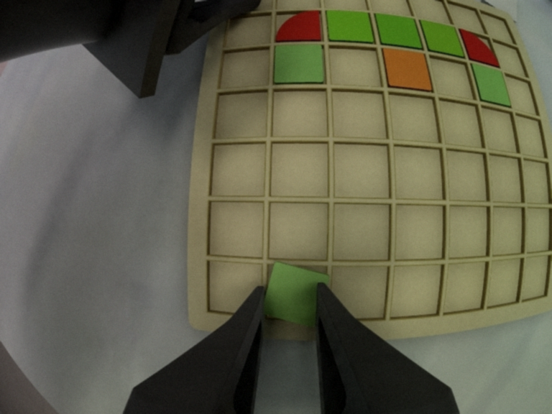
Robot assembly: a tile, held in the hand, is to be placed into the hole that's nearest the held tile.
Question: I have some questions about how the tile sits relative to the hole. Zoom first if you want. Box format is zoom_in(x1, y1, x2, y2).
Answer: zoom_in(240, 220, 360, 340)
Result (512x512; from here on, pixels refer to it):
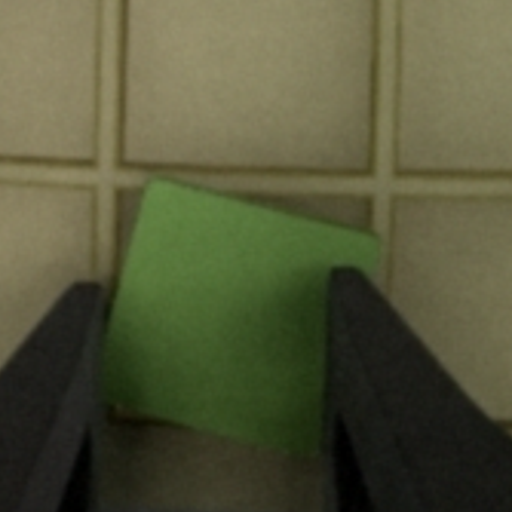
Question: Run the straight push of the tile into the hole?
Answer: No. Turn the tile 13 deg counterclockwise, as seen from its back end. Then push it straight in.
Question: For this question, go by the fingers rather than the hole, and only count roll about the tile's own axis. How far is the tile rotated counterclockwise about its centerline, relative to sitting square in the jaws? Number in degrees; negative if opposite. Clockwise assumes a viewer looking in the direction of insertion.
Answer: -14
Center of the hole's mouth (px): (239, 314)
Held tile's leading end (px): (235, 313)
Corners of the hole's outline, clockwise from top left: (117, 190), (370, 198), (357, 430), (112, 418)
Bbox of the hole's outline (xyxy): [112, 190, 370, 430]
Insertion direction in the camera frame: [0.12, 0.07, 0.99]
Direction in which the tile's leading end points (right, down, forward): [0.11, 0.09, 0.99]
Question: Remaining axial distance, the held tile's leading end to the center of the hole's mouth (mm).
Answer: Can't tell exactly from nearly end-on: probably 0 to 9 mm. A look from the side would settle it.
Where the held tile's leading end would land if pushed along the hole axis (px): (235, 311)
